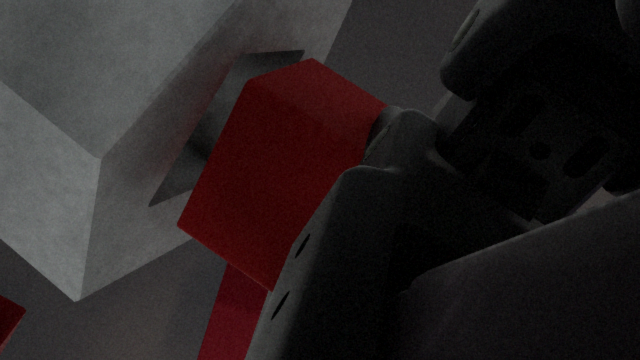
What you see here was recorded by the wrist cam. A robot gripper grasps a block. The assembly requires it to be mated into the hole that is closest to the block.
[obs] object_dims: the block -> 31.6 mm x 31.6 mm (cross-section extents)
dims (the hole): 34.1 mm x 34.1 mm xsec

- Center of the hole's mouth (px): (231, 123)
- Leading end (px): (247, 137)
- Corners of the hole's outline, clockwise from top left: (240, 54), (306, 49), (225, 175), (145, 208)
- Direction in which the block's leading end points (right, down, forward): [-0.83, -0.54, 0.15]
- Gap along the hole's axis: 5 mm
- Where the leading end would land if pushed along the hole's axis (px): (226, 120)
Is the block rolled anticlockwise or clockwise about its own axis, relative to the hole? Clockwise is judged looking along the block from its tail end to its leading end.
Anticlockwise
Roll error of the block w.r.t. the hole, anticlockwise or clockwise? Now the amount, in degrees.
5° anticlockwise
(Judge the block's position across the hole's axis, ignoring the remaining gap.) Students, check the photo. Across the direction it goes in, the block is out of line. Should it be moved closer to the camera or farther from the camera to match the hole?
Farther
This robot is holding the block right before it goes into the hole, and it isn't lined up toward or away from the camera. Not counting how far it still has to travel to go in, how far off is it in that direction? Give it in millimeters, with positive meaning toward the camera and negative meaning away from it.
+4 mm
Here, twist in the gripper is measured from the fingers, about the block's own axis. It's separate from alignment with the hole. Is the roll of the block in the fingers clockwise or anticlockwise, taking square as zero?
Anticlockwise
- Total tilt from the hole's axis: 4°
